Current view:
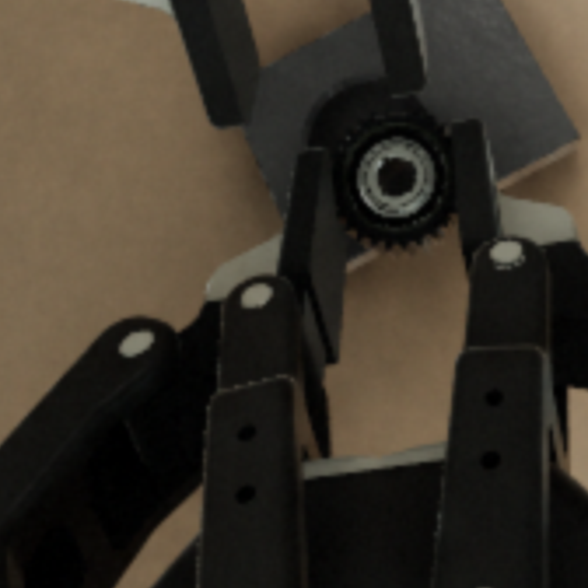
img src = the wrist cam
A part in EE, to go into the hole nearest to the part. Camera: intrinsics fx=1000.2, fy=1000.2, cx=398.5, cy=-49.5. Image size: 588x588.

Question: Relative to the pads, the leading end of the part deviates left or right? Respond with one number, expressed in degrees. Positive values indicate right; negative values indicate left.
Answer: 0
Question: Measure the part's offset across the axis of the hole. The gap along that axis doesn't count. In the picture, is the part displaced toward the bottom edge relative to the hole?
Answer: Yes
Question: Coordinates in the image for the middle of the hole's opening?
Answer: [366, 139]
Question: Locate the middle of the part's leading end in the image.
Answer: [404, 188]
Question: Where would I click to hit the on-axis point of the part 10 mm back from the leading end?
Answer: [397, 178]
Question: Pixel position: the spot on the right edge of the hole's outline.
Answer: [433, 138]
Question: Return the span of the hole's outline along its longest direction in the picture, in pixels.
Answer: 135
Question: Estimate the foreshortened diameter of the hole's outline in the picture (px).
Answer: 130
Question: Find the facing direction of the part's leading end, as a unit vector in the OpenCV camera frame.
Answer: [0.15, 0.41, 0.90]
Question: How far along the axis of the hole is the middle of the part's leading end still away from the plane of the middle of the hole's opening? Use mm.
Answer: Can't tell exactly from nearly end-on: about 0 to 19 mm. A side view would help.
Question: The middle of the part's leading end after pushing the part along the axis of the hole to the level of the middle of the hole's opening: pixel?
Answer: [411, 195]
